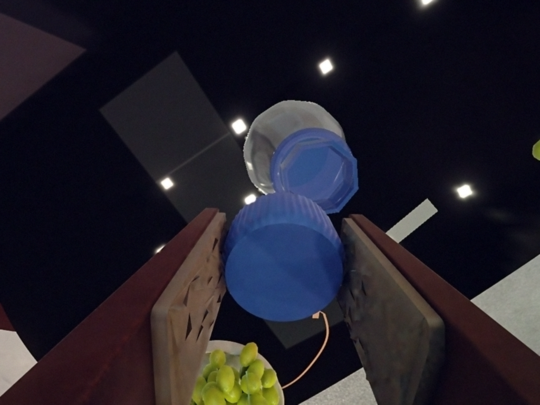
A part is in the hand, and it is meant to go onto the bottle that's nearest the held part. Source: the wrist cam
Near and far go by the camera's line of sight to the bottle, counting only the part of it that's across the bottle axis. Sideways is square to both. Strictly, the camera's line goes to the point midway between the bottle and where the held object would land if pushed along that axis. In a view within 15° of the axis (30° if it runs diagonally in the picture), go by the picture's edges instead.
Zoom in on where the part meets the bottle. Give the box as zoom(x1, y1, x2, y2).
zoom(160, 40, 450, 330)
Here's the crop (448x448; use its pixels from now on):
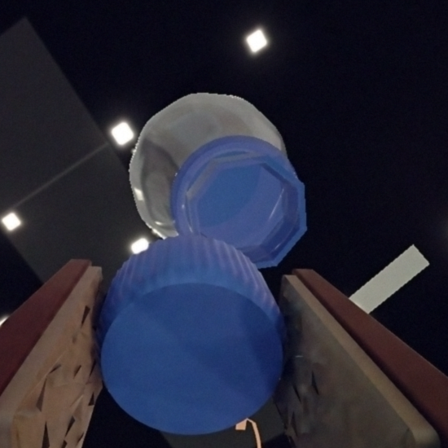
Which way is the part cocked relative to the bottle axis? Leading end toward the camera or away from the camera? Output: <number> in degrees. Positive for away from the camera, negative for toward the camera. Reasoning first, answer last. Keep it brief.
Leading end at [187, 311]
10 mm back along its center line: [190, 342]
If it were straight, that would be at [191, 338]
The difference has a component of 3.3 px away from the camera
At about 5.55 px/mm, that's 3.3 / 5.55 = 0.6 mm
Its back end leans asin(0.6 / 10) = 3° that way, so its leading end points toward the camera
=> -3
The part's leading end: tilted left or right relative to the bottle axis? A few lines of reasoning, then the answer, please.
Leading end at [187, 311]
10 mm back along its center line: [190, 342]
If it were straight, that would be at [191, 338]
The difference has a component of 2.9 px left
At about 6.08 px/mm, that's 2.9 / 6.08 = 0.5 mm
Its back end leans asin(0.5 / 10) = 3° that way, so its leading end points right
=> right
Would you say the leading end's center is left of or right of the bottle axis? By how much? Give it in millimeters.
left, 18.2 mm
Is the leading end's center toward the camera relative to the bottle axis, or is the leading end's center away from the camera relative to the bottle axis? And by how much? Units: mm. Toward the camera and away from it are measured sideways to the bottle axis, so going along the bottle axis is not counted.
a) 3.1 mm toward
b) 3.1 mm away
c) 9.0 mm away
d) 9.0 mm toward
c
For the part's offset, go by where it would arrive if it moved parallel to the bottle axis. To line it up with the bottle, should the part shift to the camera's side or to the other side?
the camera's side
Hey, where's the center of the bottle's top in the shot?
[248, 216]
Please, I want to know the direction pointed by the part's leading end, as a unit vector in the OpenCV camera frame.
[0.01, -0.35, 0.94]
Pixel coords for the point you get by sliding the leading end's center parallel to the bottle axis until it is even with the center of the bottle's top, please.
[184, 287]
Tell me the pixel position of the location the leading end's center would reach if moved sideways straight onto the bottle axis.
[262, 229]
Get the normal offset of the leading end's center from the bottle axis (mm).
20.3 mm
